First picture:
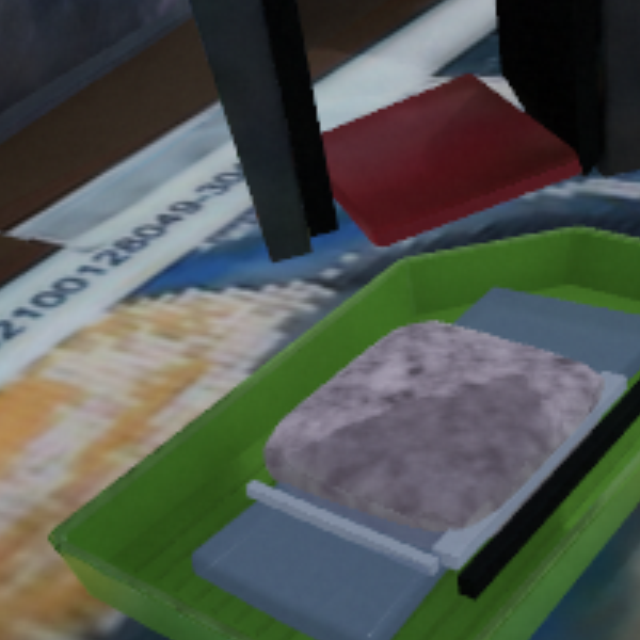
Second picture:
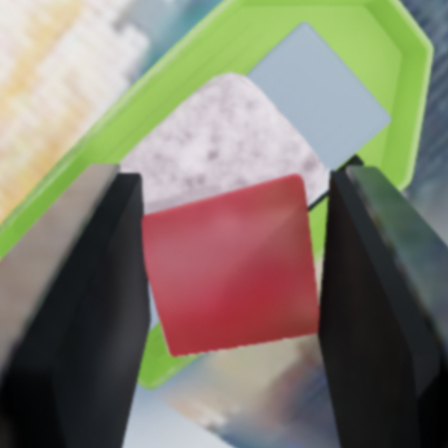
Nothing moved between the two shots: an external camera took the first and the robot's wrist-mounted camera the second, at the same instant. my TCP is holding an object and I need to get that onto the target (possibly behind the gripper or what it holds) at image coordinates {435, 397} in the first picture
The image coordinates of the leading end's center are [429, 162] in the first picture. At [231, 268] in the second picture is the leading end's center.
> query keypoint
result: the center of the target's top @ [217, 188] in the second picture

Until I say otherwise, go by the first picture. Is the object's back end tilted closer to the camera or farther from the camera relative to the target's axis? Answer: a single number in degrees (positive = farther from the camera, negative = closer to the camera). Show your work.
If it were straight, the object would be seen about 66° from end-on
It's seen about 61° from end-on
Its back end leans 66 - 61 = 5° closer to the camera, so its leading end points farther from the camera
Answer: -5

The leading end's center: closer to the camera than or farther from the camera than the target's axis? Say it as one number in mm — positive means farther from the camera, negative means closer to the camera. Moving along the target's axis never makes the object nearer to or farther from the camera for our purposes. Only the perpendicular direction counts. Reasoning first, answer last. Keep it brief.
The first picture: leading end at [429, 162], target at [435, 397]
The second picture: leading end at [231, 268], target at [217, 188]
Let g be the gap along the axis, d the offset away from the first picture's camera, and s the offset to the right in the first picture
s ≈ 0.8 mm
In the first picture it looks 24.1 mm out along the axis: 0.82 g + 0.57 d = 24.1
In the second picture it looks 11.0 mm out along the axis: 0.29 g - 0.88 d + 0.37 s = 11.0
Solving: g = 30.8 mm, d = -2.0 mm
Answer: -2.0

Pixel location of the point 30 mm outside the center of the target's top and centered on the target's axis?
[422, 161]

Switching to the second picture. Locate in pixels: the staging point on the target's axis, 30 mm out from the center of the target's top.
[228, 252]

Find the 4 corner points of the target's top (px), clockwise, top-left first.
[100, 192], [232, 71], [331, 184], [203, 292]

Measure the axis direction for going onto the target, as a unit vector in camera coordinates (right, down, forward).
[-0.09, -0.32, 0.94]

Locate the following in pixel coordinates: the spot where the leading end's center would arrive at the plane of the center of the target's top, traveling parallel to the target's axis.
[218, 199]

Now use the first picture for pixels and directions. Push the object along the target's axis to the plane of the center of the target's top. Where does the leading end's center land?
[442, 406]

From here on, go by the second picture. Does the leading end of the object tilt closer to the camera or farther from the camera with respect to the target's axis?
closer

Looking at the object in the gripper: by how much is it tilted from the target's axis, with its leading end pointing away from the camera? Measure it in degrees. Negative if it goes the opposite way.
-3
